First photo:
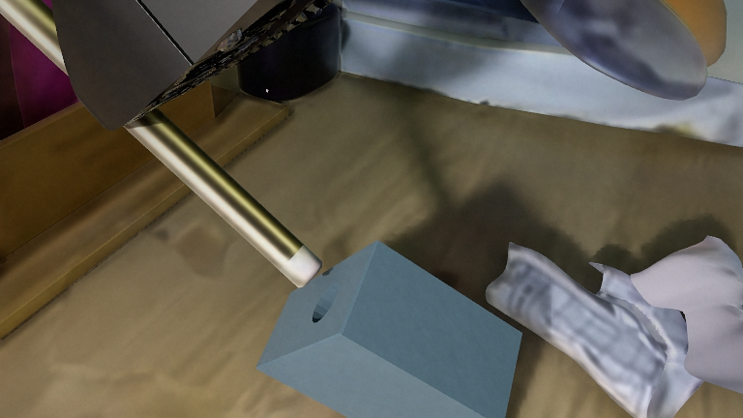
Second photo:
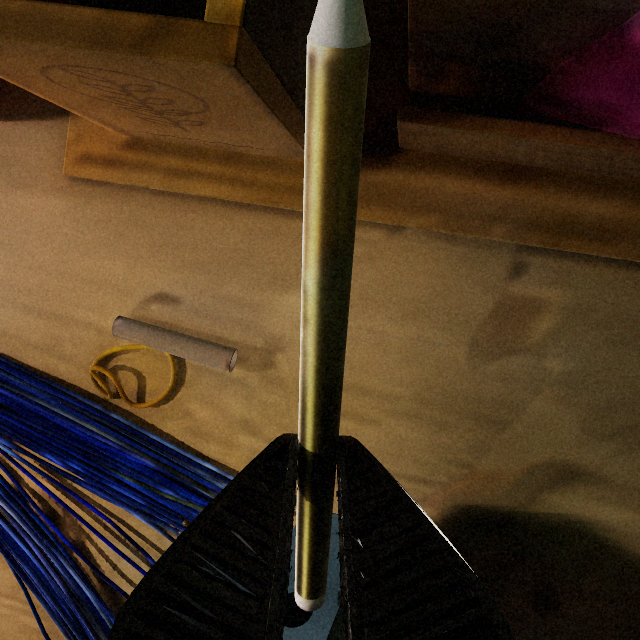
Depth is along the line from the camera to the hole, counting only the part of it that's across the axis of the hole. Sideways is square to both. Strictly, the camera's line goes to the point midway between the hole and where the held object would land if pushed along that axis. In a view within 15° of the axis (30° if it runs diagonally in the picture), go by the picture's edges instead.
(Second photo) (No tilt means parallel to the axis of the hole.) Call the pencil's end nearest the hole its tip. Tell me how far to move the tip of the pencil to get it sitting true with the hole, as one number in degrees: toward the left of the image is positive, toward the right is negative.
-11.9°
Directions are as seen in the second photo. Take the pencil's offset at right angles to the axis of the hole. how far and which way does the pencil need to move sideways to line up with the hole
5.0 mm left
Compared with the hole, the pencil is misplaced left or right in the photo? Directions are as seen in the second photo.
Right
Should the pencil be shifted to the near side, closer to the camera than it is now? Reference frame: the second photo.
No
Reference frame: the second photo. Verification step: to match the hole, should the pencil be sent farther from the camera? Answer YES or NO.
YES
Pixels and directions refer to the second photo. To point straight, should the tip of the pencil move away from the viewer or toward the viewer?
toward
